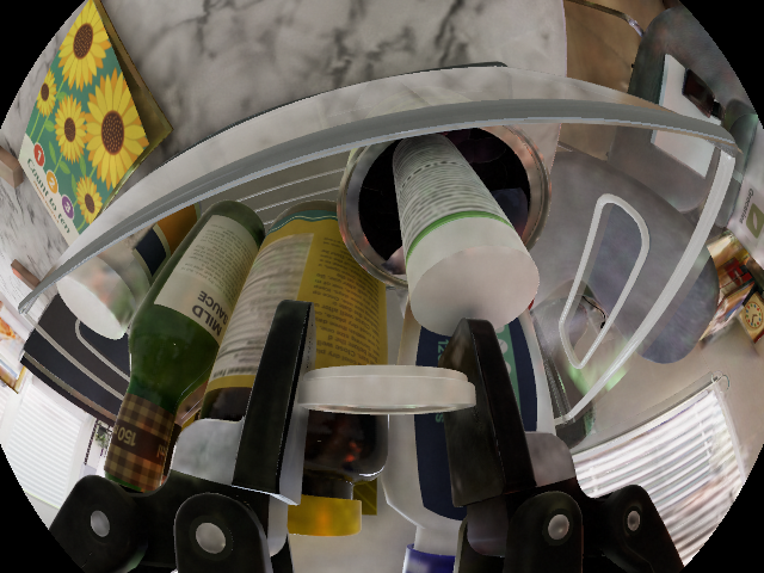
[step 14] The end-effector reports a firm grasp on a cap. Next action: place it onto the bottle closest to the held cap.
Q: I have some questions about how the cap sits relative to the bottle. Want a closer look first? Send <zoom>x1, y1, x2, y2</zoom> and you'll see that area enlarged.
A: <zoom>160, 120, 610, 570</zoom>
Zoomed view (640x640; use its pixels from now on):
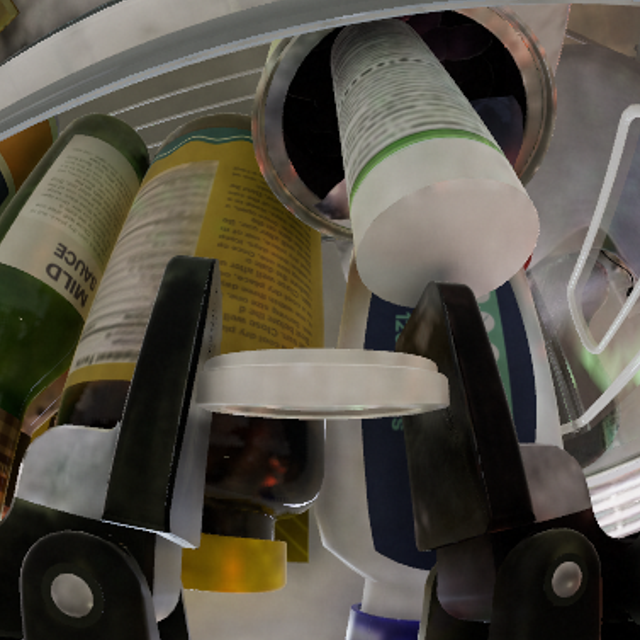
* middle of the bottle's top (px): (451, 254)
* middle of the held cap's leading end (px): (320, 372)
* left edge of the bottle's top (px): (356, 270)
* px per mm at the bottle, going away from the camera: 4.3

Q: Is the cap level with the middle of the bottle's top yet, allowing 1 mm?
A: no
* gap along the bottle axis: 15 mm
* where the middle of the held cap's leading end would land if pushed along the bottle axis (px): (318, 287)
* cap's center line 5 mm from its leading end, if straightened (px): (321, 406)

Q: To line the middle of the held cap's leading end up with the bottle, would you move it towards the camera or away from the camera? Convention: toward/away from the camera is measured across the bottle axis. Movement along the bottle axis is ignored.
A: towards

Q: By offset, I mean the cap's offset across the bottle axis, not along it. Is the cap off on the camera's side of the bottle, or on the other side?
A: the other side

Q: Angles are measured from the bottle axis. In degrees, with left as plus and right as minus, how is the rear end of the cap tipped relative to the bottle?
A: +5°

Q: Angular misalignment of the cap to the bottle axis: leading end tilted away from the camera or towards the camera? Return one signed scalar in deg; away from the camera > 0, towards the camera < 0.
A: -16

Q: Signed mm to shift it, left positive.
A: -21 mm

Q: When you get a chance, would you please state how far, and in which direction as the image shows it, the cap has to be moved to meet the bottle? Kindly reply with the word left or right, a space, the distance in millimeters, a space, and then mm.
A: right 21 mm
